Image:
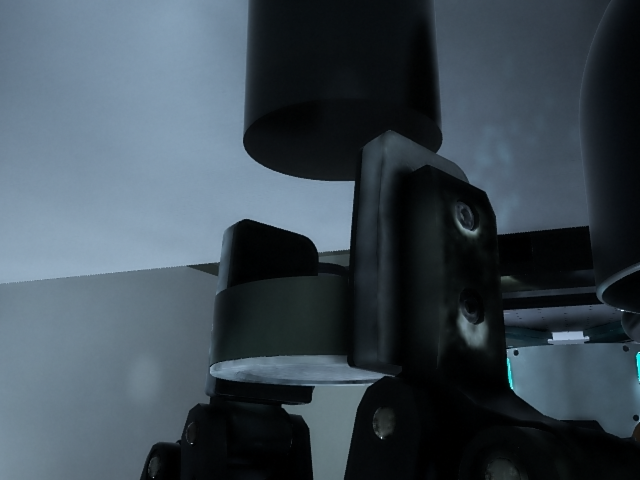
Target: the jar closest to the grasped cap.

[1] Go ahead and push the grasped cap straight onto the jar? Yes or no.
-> No. Tilt the grasped cap's back end 4 degrees farther from the camera, pivoting on its leading end. Shift the grasped cap 3 mm right and 4 mm farther from the camera. Then push it straight on.

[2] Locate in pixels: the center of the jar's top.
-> (342, 146)

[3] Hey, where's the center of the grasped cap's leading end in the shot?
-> (325, 304)

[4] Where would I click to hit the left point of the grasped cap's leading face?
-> (216, 304)

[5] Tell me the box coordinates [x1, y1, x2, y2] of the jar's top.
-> [243, 98, 442, 181]

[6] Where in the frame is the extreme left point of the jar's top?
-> (243, 147)

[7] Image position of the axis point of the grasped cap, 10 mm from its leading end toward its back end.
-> (325, 360)

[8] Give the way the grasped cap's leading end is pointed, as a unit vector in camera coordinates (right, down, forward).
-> [0.01, -0.95, 0.32]

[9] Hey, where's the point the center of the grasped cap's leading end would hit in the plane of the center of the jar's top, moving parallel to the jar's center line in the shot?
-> (325, 138)

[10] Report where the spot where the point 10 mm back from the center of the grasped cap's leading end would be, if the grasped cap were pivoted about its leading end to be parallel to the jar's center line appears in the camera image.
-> (325, 360)
